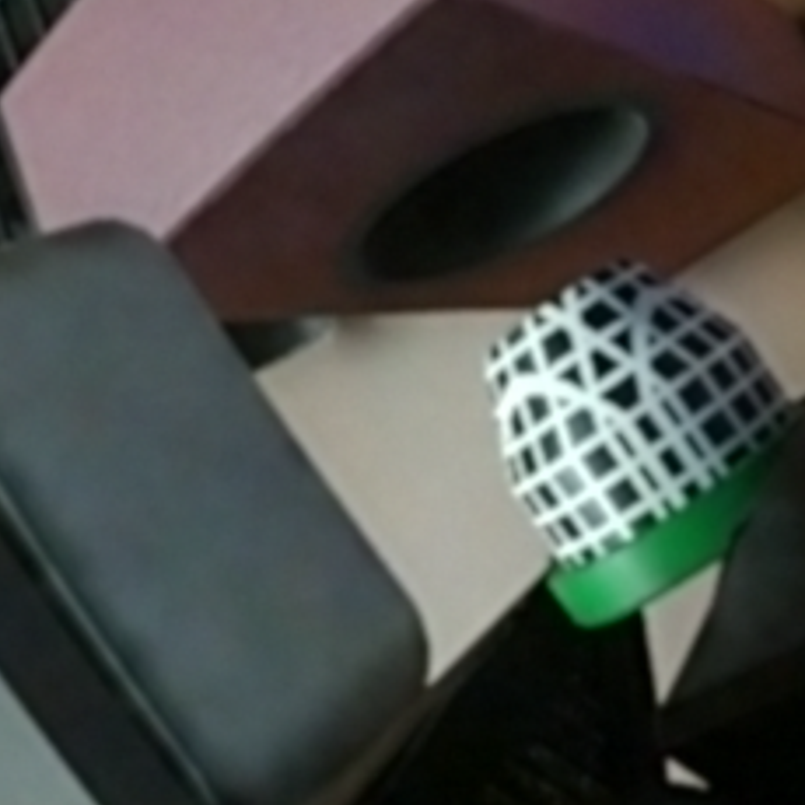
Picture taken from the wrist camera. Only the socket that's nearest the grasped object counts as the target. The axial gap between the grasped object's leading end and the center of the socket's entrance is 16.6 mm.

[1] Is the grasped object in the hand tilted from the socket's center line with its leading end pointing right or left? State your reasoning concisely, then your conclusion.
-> Leading end at (556, 307)
30 mm back along its center line: (680, 485)
If it were straight, that would be at (655, 501)
The difference has a component of 29.6 px right
At about 7.35 px/mm, that's 29.6 / 7.35 = 4.0 mm
Its rear end leans asin(4.0 / 30) = 8° that way, so its leading end points left
Final answer: Left

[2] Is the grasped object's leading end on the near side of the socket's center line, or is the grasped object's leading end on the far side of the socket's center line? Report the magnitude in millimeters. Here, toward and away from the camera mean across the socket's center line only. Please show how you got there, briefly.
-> Leading end at (556, 307), socket at (504, 199)
Gap along the axis ≈ 16.6 mm
Pushed straight in, it lands at (504, 206)
Its miss has a component of 5.9 px to the far side
Scale that way ≈ 2.43 px/mm
Offset = 5.9 / 2.43 = 2.4 mm
Final answer: 2.4 mm to the far side

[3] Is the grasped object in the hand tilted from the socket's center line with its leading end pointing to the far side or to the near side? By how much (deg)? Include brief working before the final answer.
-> If it were straight, the grasped object would be seen about 75° from end-on
It's seen about 86° from end-on
Its rear end leans 86 - 75 = 11° to the far side, so its leading end points to the near side
Final answer: 11° to the near side
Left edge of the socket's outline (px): (364, 273)
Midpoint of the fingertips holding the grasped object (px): (723, 507)
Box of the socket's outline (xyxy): [358, 106, 646, 282]
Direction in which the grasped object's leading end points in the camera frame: [-0.57, -0.82, -0.02]
